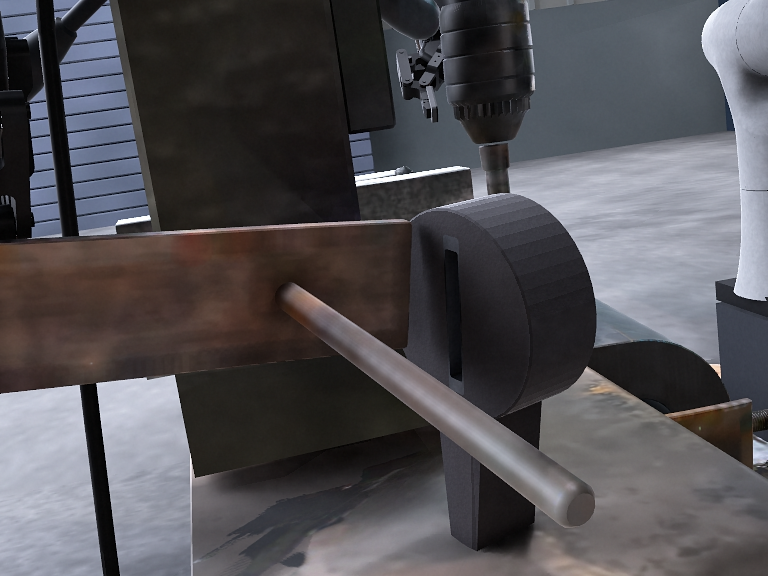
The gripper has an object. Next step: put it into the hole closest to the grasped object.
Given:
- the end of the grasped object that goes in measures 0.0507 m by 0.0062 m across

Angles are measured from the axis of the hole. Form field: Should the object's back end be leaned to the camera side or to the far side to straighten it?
The back end should be leaned 7° to the camera side.
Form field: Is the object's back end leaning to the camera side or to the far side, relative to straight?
The back end leans 7° to the far side.
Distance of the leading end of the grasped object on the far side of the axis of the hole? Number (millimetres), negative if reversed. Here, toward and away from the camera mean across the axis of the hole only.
+14.9
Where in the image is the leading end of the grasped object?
[407, 284]
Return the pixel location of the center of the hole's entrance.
[453, 316]
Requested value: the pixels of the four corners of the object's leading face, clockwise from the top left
[406, 218], [413, 221], [408, 348], [401, 344]
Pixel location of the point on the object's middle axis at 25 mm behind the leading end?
[348, 289]
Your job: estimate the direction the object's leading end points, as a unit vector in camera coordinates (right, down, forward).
[0.90, -0.08, 0.43]
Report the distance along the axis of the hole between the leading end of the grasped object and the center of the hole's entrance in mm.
5.7 mm
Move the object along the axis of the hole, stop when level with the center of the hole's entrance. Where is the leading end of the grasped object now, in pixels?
[419, 280]
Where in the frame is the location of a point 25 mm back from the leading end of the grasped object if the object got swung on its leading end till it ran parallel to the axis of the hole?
[354, 299]
